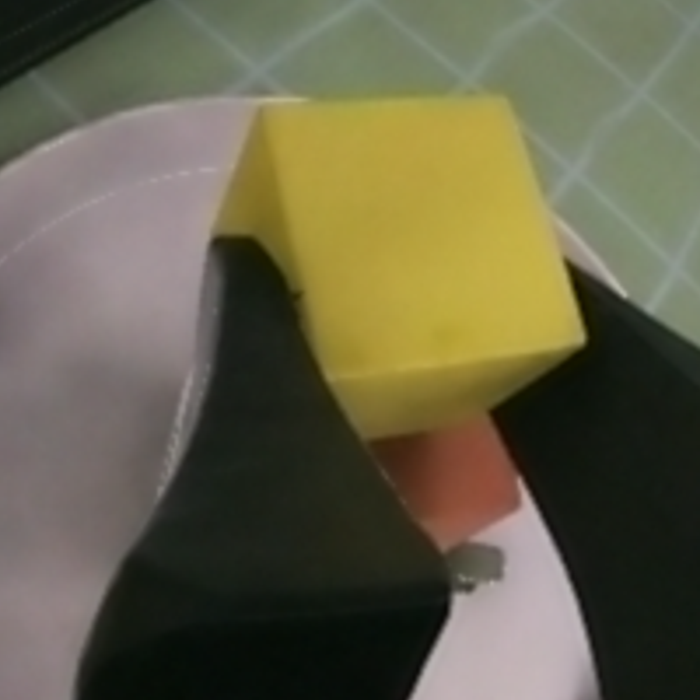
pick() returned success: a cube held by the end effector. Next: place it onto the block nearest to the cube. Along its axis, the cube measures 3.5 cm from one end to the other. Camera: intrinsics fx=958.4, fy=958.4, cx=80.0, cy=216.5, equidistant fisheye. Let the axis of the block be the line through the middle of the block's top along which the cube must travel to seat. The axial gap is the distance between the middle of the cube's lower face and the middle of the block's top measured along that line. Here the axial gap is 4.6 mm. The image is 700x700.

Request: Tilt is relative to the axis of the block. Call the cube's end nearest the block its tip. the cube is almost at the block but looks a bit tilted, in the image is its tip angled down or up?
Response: its tip is angled up.
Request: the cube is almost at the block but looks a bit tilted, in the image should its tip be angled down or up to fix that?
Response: its tip should be angled down.
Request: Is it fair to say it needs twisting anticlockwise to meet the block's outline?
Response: No
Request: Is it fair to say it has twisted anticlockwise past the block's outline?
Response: Yes
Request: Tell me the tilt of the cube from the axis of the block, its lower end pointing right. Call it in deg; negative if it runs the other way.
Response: -1
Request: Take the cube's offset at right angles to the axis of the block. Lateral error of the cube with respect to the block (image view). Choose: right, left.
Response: Left
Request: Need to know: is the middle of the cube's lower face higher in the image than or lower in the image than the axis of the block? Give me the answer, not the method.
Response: higher
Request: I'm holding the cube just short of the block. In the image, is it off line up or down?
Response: up
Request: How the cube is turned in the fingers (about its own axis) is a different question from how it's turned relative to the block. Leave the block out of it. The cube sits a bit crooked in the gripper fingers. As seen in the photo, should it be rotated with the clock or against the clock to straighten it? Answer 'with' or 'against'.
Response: with
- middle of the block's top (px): (402, 404)
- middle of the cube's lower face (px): (340, 327)
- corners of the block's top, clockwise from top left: (274, 298), (486, 294), (527, 508), (299, 529)
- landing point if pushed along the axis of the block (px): (332, 340)
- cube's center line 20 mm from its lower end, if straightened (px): (383, 263)
